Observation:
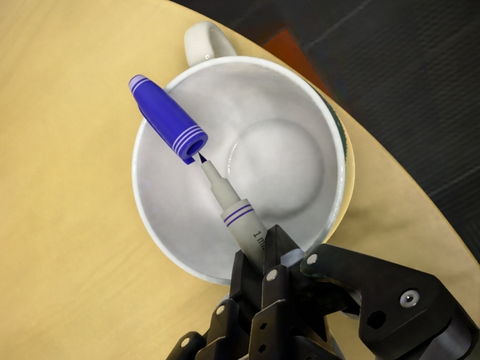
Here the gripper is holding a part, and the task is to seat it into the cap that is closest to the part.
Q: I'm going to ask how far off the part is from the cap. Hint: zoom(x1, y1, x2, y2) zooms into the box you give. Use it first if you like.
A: zoom(140, 120, 240, 220)
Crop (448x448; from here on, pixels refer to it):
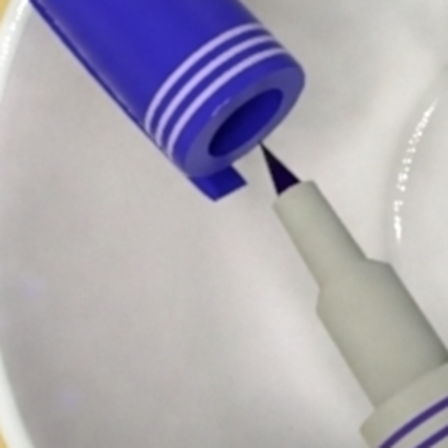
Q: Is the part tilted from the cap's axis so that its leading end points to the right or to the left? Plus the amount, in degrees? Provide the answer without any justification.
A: 9 degrees right
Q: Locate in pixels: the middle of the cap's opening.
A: (245, 122)
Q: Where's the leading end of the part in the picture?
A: (257, 138)
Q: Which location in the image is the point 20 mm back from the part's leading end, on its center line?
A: (349, 281)
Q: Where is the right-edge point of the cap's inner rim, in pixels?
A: (282, 90)
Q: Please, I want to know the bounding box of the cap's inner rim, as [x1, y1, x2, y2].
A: [207, 88, 283, 157]
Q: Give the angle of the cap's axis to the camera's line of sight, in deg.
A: 71
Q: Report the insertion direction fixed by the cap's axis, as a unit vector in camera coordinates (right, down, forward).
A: [-0.66, -0.72, 0.21]
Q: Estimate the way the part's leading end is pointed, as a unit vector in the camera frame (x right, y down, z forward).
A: [-0.54, -0.81, 0.22]
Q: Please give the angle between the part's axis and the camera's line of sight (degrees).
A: 71
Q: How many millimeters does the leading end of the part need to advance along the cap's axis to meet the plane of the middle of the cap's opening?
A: 1.8 mm
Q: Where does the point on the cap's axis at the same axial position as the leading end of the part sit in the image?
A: (255, 133)
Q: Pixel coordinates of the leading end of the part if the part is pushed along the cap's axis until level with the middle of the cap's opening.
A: (247, 127)
